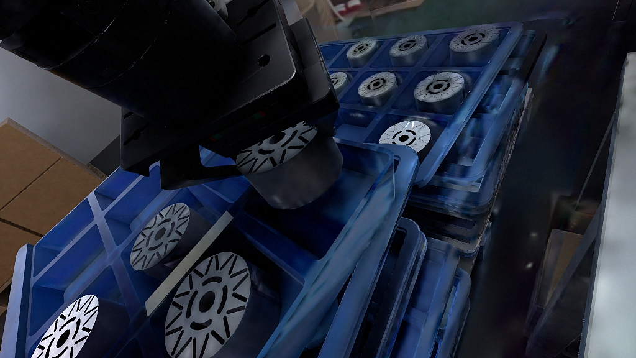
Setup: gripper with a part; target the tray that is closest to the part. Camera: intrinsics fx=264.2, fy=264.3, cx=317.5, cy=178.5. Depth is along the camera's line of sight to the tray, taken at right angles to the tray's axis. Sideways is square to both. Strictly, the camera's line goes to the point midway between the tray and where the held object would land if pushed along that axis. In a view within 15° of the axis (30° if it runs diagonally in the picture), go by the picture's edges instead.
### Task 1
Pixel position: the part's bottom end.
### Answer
[302, 174]
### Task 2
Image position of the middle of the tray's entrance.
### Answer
[309, 184]
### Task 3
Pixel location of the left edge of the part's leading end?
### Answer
[266, 200]
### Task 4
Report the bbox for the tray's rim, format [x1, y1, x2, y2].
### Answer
[239, 134, 392, 264]
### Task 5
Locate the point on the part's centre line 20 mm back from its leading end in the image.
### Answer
[290, 157]
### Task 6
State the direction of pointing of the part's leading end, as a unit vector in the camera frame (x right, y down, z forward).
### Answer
[0.44, 0.67, 0.60]
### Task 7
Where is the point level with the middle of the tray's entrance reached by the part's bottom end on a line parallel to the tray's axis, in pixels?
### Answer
[307, 181]
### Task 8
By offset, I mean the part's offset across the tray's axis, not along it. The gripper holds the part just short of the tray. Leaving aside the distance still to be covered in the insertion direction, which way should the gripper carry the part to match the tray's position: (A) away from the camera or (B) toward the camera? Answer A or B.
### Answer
B
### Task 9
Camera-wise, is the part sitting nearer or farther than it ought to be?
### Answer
farther
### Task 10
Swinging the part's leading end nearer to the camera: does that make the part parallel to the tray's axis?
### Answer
no
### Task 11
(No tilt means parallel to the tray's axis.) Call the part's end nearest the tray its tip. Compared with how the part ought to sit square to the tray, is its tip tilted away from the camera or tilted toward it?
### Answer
Toward it
